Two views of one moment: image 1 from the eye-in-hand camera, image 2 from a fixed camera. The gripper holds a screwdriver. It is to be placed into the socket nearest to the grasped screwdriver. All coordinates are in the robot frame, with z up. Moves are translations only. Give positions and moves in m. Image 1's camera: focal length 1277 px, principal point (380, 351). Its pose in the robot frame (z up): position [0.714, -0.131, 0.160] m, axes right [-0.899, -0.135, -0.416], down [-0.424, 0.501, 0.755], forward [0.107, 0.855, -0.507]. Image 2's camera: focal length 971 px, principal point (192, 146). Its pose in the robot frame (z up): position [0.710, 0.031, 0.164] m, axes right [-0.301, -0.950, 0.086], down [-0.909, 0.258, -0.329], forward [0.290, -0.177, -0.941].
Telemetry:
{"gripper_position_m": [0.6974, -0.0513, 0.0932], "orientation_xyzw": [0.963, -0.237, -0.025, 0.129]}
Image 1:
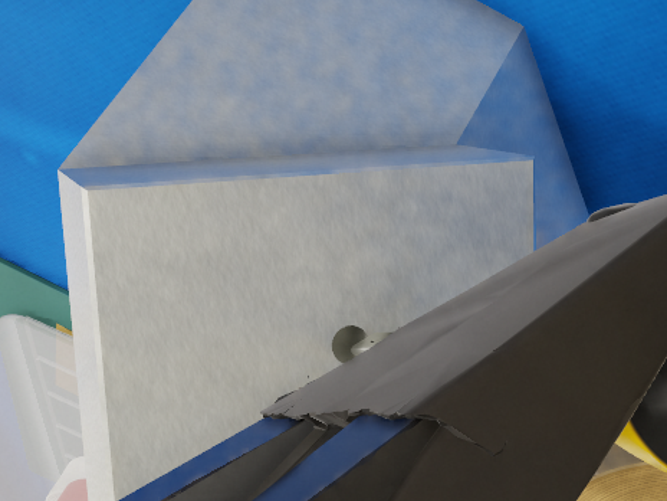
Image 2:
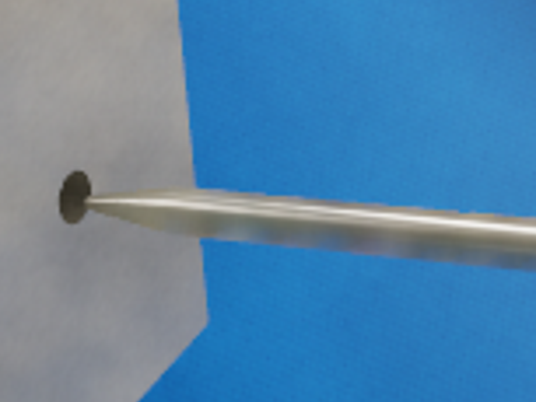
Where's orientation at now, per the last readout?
[0.963, -0.237, -0.025, 0.129]
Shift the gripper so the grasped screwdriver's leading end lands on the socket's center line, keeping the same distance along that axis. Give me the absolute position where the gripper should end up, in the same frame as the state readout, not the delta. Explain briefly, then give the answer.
Now at [0.6974, -0.0513, 0.0932]
Move by [0.0003, -0.0003, -0.0001]
x: 0.6974 + 0.0003 = 0.6977
y: -0.0513 - 0.0003 = -0.0516
z: 0.0932 - 0.0001 = 0.0931
Answer: [0.6977, -0.0516, 0.0931]
